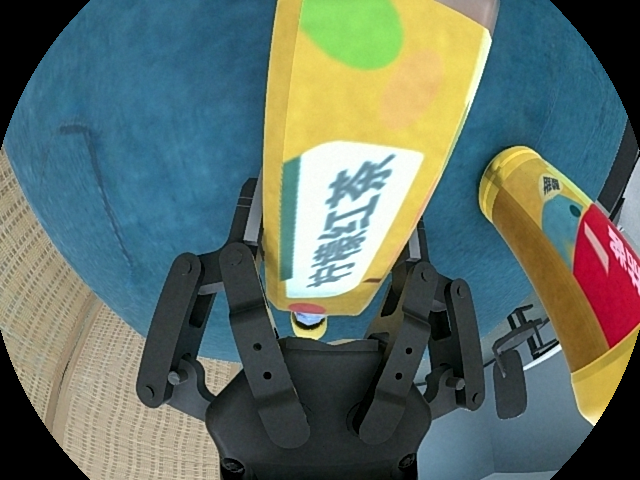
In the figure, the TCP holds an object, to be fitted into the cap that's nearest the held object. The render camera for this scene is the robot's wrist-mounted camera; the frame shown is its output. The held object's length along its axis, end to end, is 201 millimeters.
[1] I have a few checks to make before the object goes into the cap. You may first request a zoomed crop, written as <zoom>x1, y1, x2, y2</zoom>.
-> <zoom>240, 250, 360, 370</zoom>
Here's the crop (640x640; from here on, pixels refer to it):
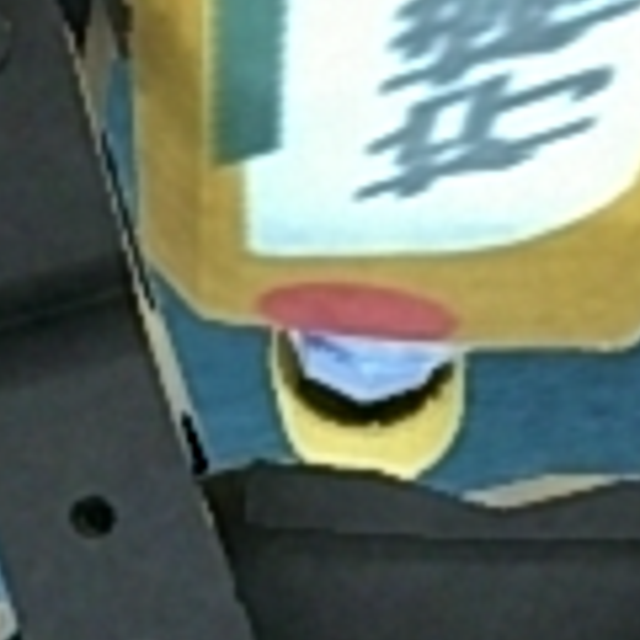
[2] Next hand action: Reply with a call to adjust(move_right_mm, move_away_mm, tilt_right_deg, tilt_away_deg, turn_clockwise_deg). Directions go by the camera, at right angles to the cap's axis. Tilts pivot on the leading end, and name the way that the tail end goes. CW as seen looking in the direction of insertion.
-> adjust(-0.3, -0.6, -8, 3, 0)
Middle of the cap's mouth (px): [366, 346]
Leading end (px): [367, 328]
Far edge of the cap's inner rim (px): [360, 274]
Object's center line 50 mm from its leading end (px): [417, 128]
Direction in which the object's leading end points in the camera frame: [-0.15, 0.70, 0.70]
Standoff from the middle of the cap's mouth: 4.6 mm
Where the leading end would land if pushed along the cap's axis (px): [368, 343]
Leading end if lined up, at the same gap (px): [365, 331]
